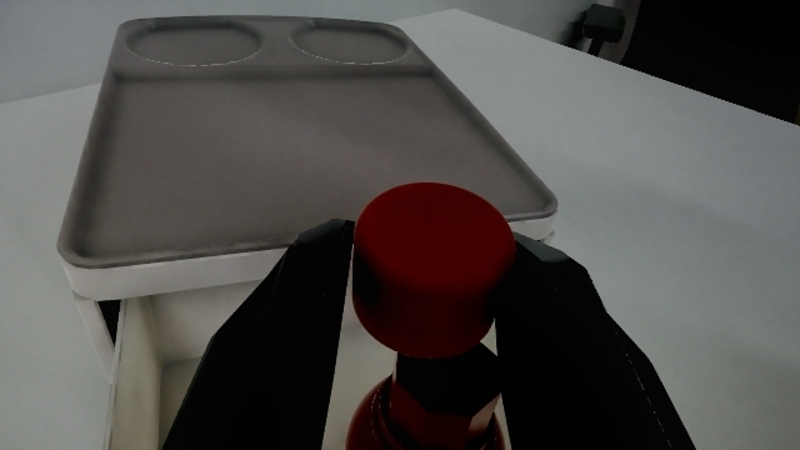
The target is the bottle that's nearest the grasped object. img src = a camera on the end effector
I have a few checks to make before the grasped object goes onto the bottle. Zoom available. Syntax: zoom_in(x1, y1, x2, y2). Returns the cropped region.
zoom_in(280, 110, 620, 450)
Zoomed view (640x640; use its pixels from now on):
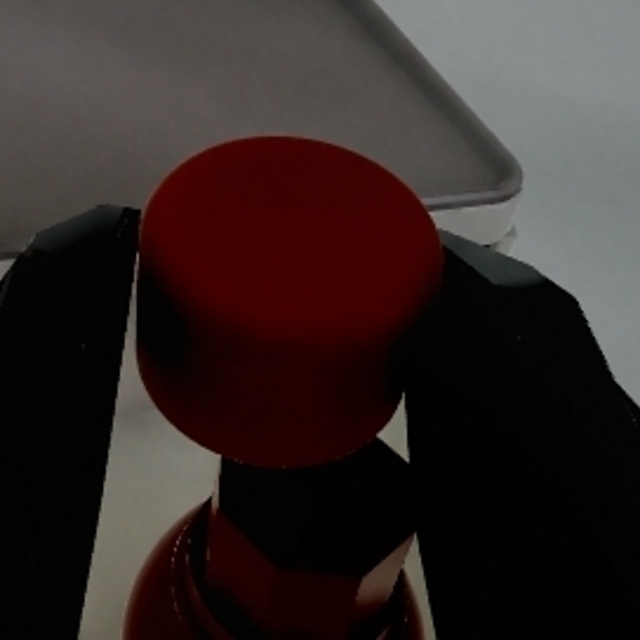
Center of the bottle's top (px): (317, 483)
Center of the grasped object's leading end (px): (271, 350)
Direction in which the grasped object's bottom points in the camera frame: [-0.08, 0.72, 0.69]
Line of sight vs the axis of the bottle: 38°
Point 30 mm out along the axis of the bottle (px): (368, 301)
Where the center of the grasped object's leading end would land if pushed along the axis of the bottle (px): (251, 445)
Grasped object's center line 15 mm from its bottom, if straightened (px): (291, 249)
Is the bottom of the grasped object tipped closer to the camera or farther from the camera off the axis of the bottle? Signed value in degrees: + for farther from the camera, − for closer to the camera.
6
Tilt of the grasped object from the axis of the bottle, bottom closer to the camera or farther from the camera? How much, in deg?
6° farther
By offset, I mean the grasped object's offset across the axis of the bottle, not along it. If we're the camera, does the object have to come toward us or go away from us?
toward us
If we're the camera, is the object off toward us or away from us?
away from us
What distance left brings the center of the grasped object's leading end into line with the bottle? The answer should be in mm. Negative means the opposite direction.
-8.8
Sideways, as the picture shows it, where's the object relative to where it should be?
Too far left
